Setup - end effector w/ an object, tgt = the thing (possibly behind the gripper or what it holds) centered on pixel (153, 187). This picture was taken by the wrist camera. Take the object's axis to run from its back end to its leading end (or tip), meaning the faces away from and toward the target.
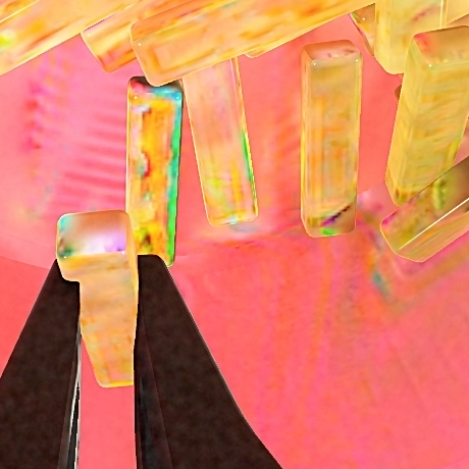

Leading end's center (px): (111, 285)
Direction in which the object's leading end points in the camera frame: [-0.06, -0.72, 0.69]
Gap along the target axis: 25 mm
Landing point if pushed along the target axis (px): (108, 188)
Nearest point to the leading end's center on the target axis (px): (165, 283)
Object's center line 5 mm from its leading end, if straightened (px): (111, 309)
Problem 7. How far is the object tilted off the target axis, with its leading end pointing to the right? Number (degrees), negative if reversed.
1
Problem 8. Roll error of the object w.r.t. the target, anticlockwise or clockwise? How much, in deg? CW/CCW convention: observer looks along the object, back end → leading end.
Anticlockwise, 8°
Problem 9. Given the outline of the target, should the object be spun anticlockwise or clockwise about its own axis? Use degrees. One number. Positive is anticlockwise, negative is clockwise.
-8
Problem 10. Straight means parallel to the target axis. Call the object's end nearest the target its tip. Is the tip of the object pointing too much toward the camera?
Yes
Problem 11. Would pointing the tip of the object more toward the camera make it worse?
Yes
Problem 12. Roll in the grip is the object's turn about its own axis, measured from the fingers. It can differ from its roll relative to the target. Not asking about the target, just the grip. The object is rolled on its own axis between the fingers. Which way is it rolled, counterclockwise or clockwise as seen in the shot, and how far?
Counterclockwise, 9°
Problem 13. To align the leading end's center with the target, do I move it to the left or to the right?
Right
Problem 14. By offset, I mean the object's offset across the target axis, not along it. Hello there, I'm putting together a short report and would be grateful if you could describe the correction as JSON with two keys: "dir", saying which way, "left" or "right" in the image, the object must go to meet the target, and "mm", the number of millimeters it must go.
{"dir": "right", "mm": 8}
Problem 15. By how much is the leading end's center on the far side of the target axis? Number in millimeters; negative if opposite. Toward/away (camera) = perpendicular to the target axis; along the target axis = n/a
-1
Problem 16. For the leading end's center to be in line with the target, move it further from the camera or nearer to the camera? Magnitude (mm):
Further, 1 mm
